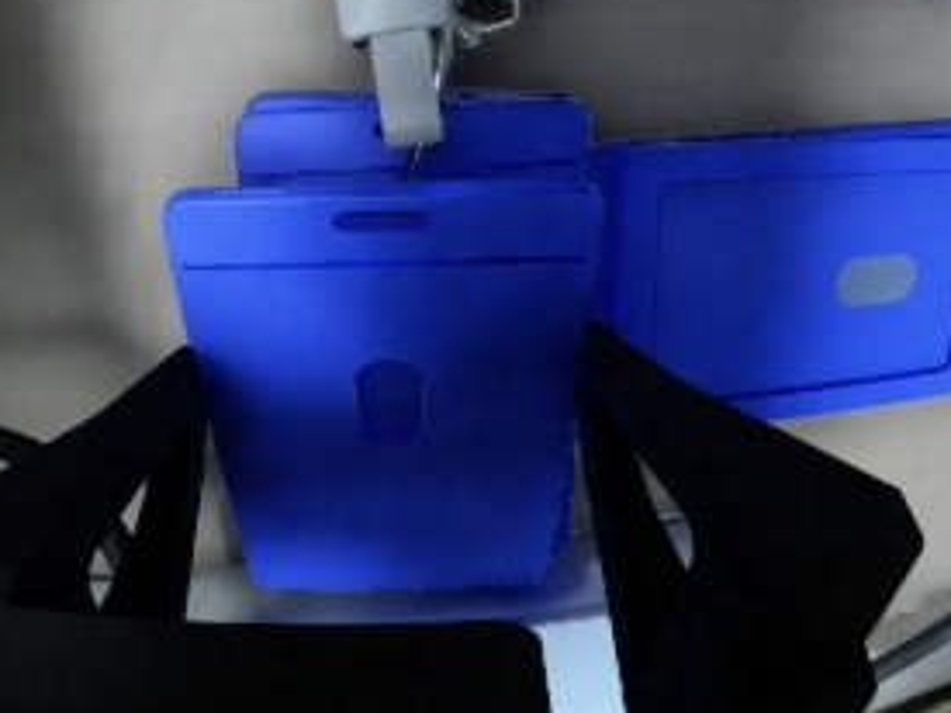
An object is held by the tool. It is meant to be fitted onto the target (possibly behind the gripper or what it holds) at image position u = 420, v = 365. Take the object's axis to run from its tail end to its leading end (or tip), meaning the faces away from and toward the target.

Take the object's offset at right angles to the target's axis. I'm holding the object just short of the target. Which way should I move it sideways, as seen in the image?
Right.
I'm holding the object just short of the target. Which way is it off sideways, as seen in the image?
Left.
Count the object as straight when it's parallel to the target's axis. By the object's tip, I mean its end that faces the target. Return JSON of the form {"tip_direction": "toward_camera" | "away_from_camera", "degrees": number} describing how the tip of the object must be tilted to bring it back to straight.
{"tip_direction": "away_from_camera", "degrees": 17}
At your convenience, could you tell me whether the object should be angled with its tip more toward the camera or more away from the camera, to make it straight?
Away
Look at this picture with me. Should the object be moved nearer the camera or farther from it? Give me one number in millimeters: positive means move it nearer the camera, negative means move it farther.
+2.5 mm
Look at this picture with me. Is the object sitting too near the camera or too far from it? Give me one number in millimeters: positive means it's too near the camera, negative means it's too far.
-2.5 mm
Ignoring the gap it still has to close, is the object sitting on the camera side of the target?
No
